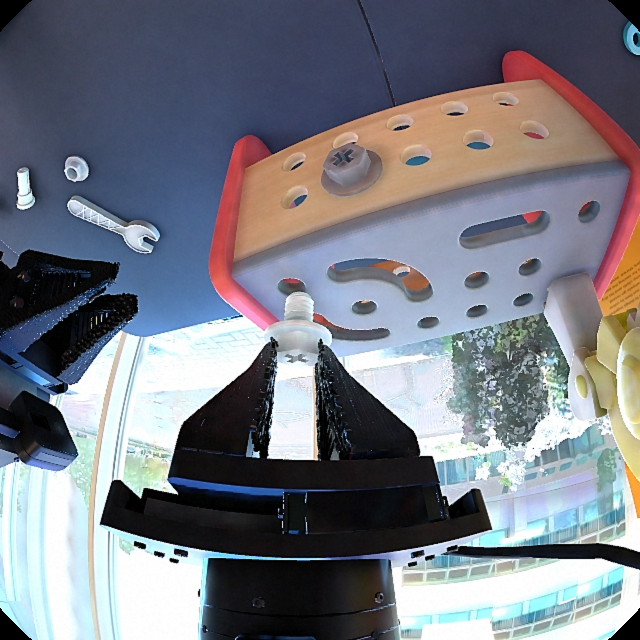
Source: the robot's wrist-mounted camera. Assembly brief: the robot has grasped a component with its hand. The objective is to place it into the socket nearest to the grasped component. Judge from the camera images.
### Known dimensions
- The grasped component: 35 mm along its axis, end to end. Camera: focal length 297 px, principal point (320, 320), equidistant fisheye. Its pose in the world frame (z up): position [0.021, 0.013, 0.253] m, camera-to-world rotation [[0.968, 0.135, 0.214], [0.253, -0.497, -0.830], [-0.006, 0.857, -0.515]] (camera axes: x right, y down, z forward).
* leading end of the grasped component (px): (298, 298)
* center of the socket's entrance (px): (291, 287)
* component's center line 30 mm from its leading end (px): (296, 349)
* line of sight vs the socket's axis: 53°
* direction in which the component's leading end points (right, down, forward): [0.01, -0.86, 0.51]
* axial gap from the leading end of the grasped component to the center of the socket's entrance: 6.8 mm
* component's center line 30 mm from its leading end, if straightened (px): (296, 348)
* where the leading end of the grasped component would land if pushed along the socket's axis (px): (299, 288)
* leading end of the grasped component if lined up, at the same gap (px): (290, 297)
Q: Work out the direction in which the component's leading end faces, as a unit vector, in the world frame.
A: [0.00, 0.01, -1.00]
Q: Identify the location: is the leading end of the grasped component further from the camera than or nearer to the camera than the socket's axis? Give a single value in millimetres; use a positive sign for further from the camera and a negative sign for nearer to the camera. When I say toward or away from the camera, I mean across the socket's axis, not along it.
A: 0.6
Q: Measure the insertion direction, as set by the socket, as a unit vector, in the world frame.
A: [0.00, 0.00, -1.00]
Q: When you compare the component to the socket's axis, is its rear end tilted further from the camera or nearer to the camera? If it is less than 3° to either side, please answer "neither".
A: neither
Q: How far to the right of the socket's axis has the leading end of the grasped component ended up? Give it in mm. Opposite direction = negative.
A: 4.5
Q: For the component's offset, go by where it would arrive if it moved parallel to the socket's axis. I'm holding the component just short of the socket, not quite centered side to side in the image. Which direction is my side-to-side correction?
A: Leftward.
